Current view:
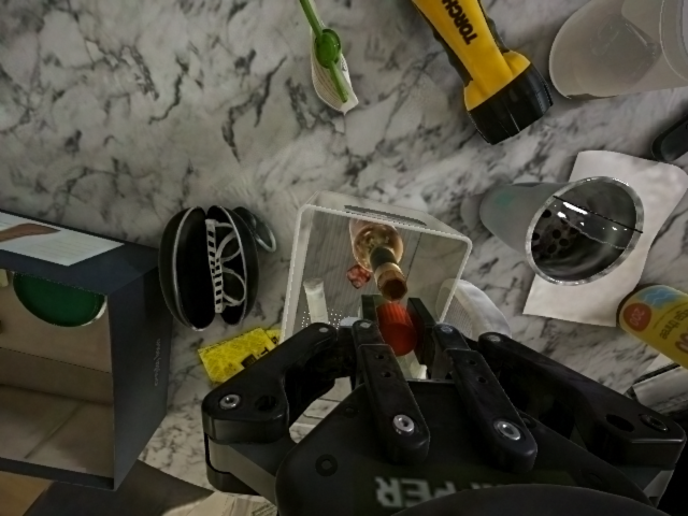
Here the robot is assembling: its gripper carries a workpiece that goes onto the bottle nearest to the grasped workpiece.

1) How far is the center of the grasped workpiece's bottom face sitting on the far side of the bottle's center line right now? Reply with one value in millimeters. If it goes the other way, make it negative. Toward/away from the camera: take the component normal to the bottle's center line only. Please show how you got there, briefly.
Leading end at x=389, y=319, bottle at x=394, y=289
Gap along the axis ≈ 29.7 mm
Pushed straight on, it lands at x=382, y=295
Its miss has a component of 1.6 px farther from the camera
Scale that way ≈ 1.28 px/mm
Offset = 1.6 / 1.28 = 1.2 mm
Answer: 1.2
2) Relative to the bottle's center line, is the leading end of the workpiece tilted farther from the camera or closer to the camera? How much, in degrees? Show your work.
Leading end at x=389, y=319
20 mm back along its center line: x=395, y=341
If it were straight, that would be at x=396, y=341
The difference has a component of 0.3 px farther from the camera
At about 1.57 px/mm, that's 0.3 / 1.57 = 0.2 mm
Its back end leans asin(0.2 / 20) = 1° that way, so its leading end points closer to the camera
Answer: Closer, 1°
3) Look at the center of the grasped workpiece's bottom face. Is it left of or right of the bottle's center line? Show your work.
Leading end at x=389, y=319, bottle at x=394, y=289
Gap along the axis ≈ 29.7 mm
Pushed straight on, it lands at x=382, y=295
Its miss has a component of 12.8 px left
Scale that way ≈ 1.47 px/mm
Offset = 12.8 / 1.47 = 8.7 mm
Answer: Left
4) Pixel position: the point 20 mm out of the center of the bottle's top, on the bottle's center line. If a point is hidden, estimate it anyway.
x=400, y=304
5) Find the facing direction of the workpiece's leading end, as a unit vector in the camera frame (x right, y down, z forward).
[0.00, -0.37, 0.93]
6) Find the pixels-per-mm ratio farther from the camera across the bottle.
1.3
